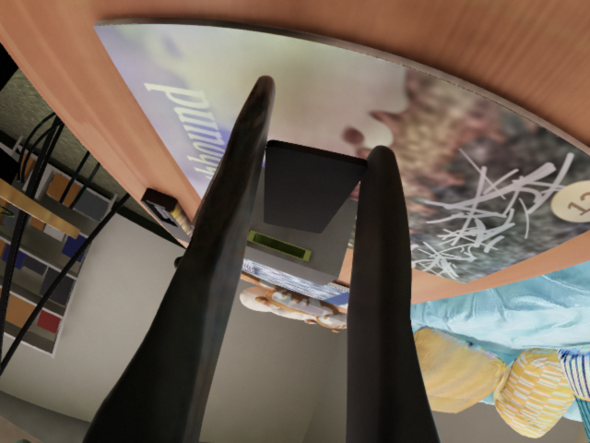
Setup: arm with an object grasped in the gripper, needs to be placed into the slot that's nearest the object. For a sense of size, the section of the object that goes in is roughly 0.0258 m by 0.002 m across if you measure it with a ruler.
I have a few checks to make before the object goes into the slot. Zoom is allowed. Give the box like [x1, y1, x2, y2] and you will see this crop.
[200, 90, 400, 290]
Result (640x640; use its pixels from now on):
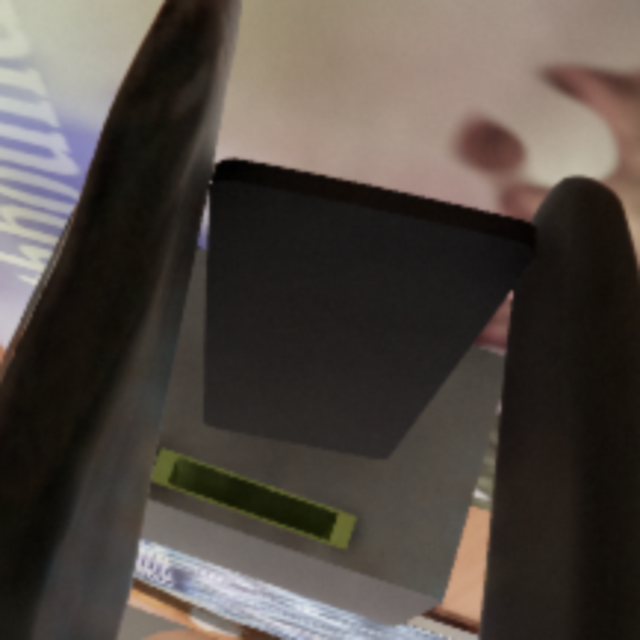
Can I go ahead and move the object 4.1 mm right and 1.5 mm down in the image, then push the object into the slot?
No. That move goes the wrong way. Twist the object 9° clockwise, as seen from its back end. Move the object 4.1 mm left and 1.5 mm down in the image. Then guide it straight in.
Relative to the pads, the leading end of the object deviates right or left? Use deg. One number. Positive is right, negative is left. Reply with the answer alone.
0
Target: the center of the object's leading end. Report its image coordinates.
(297, 437)
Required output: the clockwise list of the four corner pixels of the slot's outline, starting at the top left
(177, 456), (338, 513), (329, 541), (167, 483)
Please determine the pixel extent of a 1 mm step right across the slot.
6.0
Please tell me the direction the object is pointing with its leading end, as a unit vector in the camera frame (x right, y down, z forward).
[-0.10, 0.28, 0.95]
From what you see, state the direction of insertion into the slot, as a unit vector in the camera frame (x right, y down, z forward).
[-0.11, 0.30, 0.95]
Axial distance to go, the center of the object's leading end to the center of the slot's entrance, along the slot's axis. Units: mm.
Can't tell exactly from nearly end-on: probably 23 to 41 mm. A look from the side would help.
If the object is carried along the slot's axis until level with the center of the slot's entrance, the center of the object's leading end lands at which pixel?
(277, 490)
